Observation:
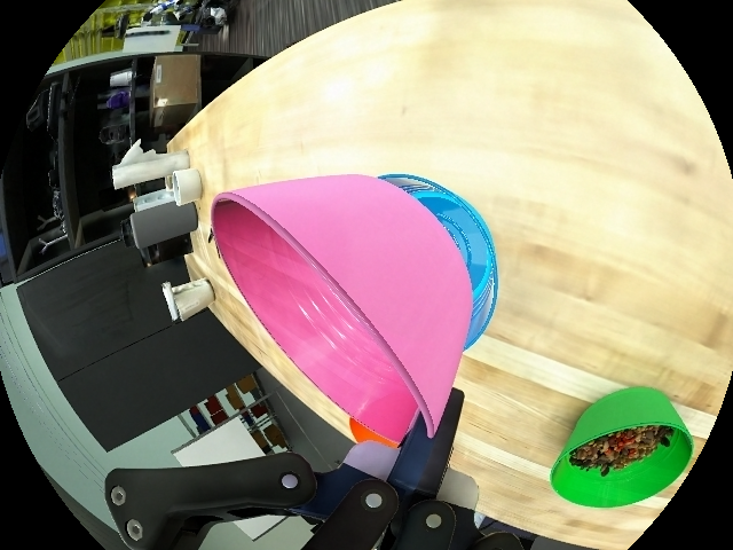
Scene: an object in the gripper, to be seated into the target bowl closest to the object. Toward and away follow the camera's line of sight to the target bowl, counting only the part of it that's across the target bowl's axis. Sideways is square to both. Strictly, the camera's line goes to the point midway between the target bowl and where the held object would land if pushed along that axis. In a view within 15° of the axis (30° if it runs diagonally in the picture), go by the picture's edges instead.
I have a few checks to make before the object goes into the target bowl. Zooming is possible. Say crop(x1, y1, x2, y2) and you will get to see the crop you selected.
crop(180, 40, 580, 440)
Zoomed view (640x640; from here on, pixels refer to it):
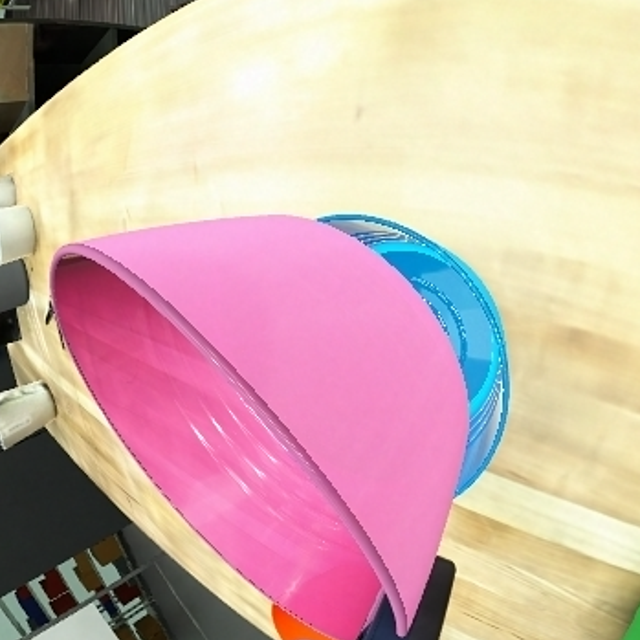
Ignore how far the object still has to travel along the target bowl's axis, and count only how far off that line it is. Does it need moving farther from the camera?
Yes.
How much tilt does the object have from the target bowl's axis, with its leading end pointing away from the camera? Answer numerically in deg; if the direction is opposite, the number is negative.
-13
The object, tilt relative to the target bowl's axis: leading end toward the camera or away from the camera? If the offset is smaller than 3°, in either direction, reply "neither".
Toward
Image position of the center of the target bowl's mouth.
(351,378)
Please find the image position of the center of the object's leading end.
(319,370)
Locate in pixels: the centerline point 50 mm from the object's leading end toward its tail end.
(187,485)
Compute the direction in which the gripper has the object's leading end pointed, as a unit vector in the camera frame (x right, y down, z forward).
[0.65, -0.55, 0.52]
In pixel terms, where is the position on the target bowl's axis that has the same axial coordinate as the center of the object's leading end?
(297,411)
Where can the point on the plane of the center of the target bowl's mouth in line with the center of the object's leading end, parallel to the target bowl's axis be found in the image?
(373,340)
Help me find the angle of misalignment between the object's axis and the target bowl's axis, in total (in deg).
16°
